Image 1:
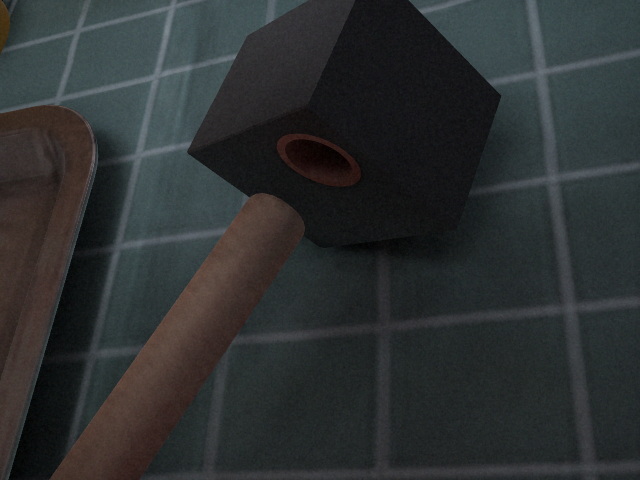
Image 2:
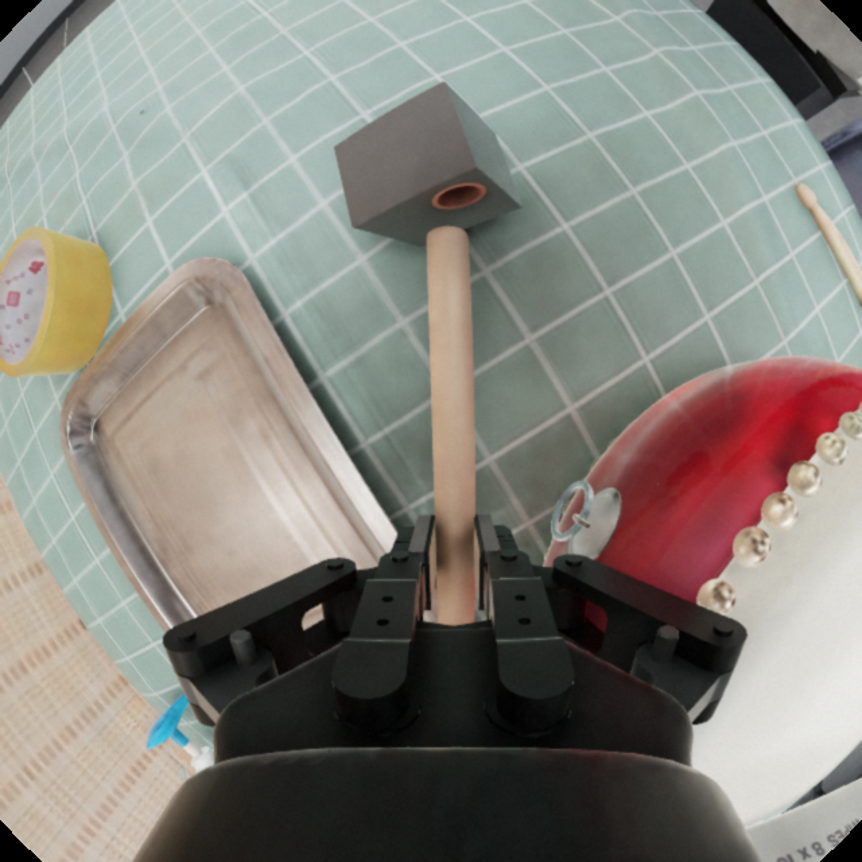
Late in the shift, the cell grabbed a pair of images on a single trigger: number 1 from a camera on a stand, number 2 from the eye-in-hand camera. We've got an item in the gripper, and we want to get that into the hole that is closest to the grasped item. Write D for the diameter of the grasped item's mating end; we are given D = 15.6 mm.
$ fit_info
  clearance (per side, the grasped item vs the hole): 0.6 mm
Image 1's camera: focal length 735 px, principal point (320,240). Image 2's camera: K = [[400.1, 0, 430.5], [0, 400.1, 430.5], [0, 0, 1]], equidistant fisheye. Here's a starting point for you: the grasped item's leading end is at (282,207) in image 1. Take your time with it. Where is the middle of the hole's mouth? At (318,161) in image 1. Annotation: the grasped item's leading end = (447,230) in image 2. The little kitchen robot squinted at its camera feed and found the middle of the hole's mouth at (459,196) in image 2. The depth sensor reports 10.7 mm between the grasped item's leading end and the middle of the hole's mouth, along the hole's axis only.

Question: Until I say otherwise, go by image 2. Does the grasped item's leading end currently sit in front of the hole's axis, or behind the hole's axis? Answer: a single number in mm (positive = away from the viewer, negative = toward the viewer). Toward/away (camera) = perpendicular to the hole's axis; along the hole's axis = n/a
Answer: 4
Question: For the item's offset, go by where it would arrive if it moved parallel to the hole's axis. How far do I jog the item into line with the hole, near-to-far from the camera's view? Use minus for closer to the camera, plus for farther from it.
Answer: -4 mm
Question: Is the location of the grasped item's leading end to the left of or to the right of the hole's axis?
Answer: left
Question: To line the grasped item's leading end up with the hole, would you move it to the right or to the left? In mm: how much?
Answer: 8 mm right
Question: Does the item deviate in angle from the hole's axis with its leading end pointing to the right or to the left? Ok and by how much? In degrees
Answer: 12° right
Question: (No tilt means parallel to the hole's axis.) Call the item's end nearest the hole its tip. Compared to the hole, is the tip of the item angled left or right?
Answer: Right.
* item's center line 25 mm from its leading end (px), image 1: (223,294)
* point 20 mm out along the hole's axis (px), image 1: (286,234)
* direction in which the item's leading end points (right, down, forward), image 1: [0.53, -0.80, 0.27]
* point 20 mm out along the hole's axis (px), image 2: (473,243)
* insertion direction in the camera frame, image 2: [-0.24, -0.96, -0.12]
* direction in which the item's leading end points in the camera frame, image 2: [-0.03, -0.99, -0.13]
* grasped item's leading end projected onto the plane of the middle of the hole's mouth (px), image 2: (439,206)
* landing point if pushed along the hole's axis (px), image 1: (299,170)
